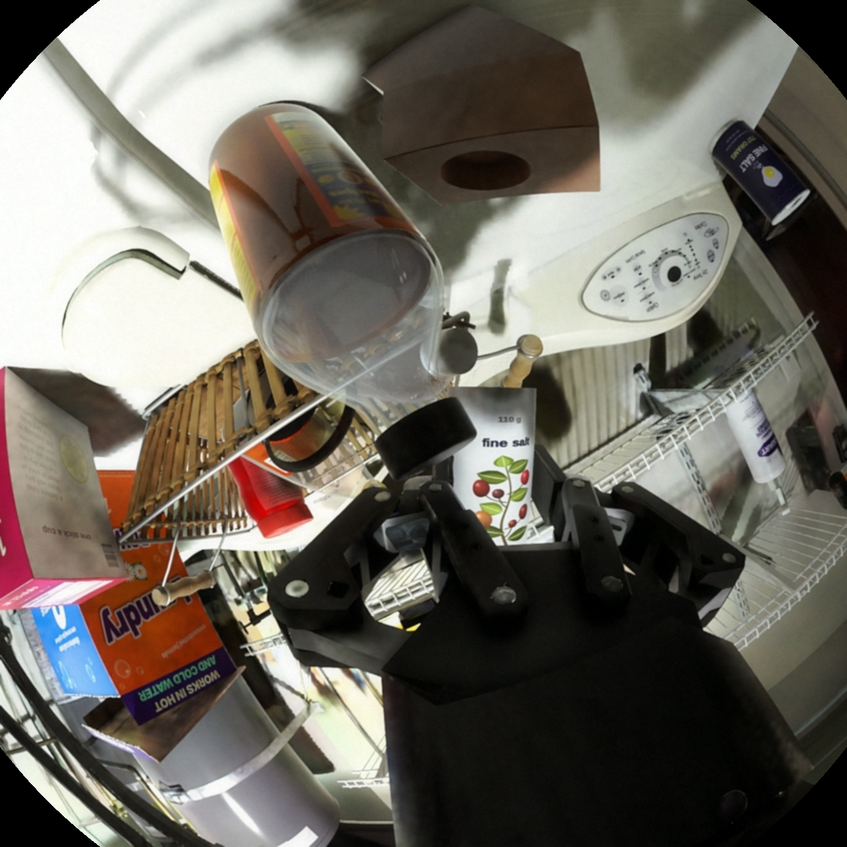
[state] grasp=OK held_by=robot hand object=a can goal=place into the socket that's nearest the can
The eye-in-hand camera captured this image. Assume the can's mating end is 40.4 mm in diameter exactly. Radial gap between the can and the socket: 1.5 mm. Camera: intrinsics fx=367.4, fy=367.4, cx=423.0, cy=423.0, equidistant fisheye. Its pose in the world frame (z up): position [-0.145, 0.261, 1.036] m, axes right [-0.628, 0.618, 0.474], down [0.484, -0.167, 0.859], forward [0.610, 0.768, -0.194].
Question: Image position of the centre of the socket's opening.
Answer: (485,172)

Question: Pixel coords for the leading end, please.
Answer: (491,387)

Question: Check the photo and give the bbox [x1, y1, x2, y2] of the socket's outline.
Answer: [439, 150, 531, 190]

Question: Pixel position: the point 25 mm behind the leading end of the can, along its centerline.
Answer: (490,441)

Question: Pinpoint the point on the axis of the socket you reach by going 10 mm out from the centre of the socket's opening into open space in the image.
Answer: (486,190)

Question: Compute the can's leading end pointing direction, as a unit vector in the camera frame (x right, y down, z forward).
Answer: [0.01, -0.99, -0.10]

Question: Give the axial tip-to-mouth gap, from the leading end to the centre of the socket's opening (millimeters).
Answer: 103.4

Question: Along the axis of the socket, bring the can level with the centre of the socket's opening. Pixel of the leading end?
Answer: (484,172)

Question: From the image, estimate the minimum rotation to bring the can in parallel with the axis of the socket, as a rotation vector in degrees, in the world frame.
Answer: [-4, 2, 3]

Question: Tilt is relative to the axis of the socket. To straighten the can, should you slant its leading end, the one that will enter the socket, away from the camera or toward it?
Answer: toward

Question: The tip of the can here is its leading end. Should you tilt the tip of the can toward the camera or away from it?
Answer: toward

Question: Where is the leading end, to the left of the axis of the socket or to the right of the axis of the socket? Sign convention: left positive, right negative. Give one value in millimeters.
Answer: +0.6

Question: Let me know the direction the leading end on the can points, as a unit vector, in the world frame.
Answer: [-0.55, 0.09, -0.83]
